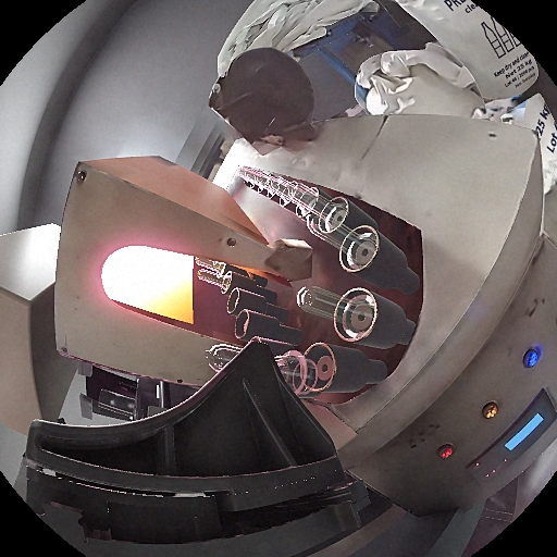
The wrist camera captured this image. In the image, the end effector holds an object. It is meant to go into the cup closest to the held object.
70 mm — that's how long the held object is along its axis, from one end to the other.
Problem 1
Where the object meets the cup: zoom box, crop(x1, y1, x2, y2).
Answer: crop(140, 230, 410, 500)
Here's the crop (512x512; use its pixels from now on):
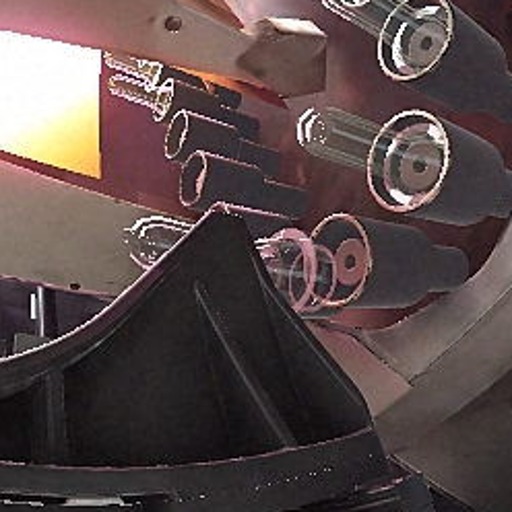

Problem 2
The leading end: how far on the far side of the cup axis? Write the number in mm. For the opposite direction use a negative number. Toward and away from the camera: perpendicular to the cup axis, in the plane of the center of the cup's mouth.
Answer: -8.9

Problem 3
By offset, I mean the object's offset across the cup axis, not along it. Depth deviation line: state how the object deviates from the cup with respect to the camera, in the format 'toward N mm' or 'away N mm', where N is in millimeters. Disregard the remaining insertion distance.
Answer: toward 8.9 mm

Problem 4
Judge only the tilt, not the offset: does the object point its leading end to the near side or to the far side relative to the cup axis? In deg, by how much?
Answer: 1 deg to the far side

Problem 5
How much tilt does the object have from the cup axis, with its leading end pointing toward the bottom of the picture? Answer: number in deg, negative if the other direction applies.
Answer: +4

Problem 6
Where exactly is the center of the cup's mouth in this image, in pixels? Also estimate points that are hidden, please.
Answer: (334, 260)

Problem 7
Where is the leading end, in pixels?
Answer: (311, 278)

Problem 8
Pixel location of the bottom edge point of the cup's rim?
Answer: (329, 302)

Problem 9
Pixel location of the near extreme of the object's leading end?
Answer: (336, 281)

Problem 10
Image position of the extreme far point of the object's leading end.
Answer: (288, 275)

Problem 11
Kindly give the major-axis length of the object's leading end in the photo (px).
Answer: 69

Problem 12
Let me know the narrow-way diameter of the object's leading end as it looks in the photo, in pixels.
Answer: 48

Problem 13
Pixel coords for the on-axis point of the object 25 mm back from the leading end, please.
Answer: (254, 267)

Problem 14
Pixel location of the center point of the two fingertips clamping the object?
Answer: (208, 231)

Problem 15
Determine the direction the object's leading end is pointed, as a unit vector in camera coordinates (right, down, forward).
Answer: [0.79, 0.38, 0.48]

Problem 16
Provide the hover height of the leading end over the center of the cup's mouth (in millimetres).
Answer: 18.7

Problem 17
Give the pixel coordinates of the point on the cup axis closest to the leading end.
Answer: (297, 256)

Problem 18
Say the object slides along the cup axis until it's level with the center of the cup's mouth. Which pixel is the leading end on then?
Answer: (348, 280)
